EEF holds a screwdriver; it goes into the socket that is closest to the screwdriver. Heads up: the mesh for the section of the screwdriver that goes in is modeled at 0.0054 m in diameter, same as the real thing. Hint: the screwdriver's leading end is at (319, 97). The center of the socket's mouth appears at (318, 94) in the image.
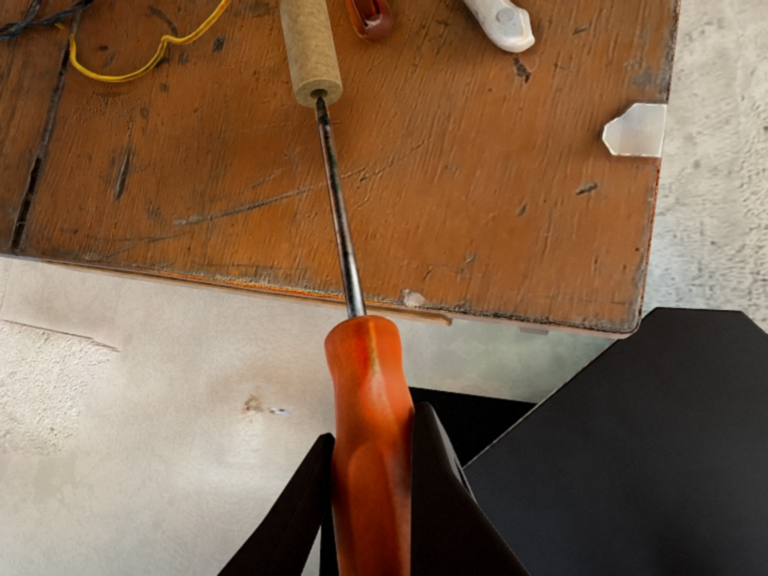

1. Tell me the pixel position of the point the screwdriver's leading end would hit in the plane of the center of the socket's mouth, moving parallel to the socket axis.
(319, 94)
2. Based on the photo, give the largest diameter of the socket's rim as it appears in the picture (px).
18
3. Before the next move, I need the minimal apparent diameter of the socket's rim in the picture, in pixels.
11
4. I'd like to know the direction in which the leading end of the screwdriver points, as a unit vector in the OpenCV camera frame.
[-0.17, -0.81, 0.56]
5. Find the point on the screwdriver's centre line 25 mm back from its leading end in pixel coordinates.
(327, 140)
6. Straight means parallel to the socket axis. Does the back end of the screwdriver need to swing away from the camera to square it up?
Yes
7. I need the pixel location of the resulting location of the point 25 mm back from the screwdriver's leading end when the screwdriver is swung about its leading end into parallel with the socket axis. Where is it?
(330, 155)
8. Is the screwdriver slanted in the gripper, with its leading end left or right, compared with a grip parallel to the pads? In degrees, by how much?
1° right
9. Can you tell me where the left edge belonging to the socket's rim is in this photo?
(310, 95)
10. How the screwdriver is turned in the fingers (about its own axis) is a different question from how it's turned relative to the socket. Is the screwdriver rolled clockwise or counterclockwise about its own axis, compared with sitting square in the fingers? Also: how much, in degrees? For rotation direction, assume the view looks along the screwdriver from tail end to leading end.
Unclear from this view: somewhere between 22° clockwise and 7° counterclockwise. A closer look or another angle would help.
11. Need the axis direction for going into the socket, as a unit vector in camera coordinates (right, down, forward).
[-0.19, -0.96, 0.23]
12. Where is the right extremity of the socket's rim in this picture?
(327, 92)
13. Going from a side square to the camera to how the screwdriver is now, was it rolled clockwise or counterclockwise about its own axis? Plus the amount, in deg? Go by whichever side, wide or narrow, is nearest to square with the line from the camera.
Can't tell exactly from this view: probably between 2° counterclockwise and 31° counterclockwise. I'd look again from closer, or from another side.
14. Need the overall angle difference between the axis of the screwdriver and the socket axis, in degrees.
21
